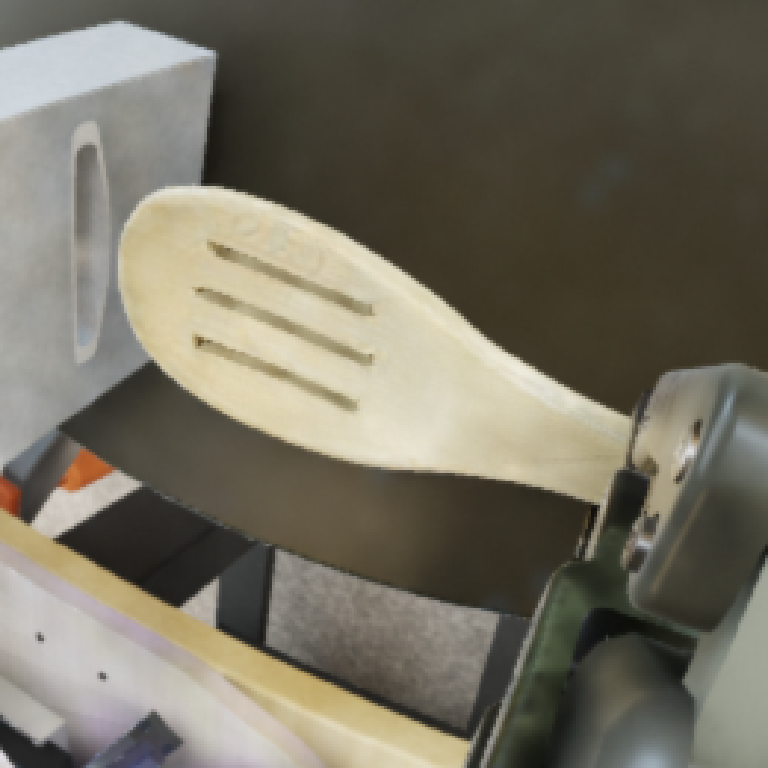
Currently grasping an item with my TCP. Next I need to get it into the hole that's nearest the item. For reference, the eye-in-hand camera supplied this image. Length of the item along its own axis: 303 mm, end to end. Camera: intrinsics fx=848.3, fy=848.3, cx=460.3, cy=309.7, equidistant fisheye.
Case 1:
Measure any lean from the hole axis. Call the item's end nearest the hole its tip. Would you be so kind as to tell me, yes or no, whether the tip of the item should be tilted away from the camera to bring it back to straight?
Yes

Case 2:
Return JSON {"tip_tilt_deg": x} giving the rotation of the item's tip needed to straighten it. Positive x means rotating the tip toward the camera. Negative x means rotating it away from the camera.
{"tip_tilt_deg": -3}

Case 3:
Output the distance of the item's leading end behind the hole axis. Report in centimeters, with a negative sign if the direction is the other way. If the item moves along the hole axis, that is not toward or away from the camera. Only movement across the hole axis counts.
-0.45

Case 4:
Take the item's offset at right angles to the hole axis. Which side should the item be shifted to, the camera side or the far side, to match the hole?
The far side, 4.5 mm.

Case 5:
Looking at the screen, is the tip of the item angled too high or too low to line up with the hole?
Too low

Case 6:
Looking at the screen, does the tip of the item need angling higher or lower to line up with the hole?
Higher
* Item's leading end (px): x=120, y=258
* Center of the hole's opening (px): x=91, y=247
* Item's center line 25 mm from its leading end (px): x=203, y=295
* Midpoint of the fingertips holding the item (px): x=665, y=469
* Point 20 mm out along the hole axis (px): x=148, y=277
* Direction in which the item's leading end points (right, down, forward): [-0.92, -0.36, 0.17]
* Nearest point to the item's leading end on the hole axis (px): x=127, y=266
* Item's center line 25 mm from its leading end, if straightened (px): x=198, y=300
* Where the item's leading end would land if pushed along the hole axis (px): x=83, y=239
